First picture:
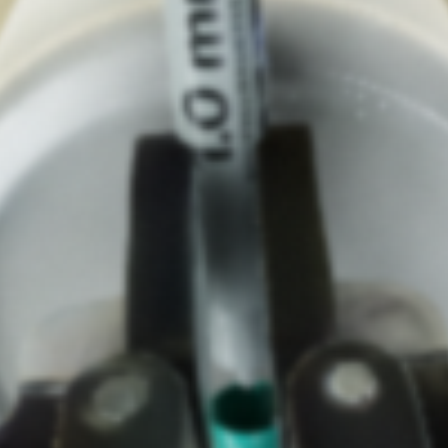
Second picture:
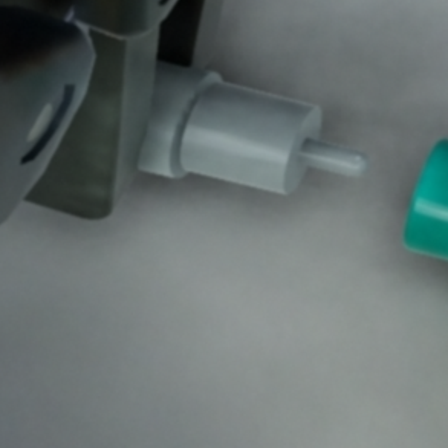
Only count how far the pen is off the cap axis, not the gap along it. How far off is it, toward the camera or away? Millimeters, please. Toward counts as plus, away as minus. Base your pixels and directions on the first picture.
+1.8 mm
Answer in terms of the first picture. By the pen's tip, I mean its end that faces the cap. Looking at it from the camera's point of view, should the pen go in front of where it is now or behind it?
behind
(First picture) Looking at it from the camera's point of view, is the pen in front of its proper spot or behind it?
front
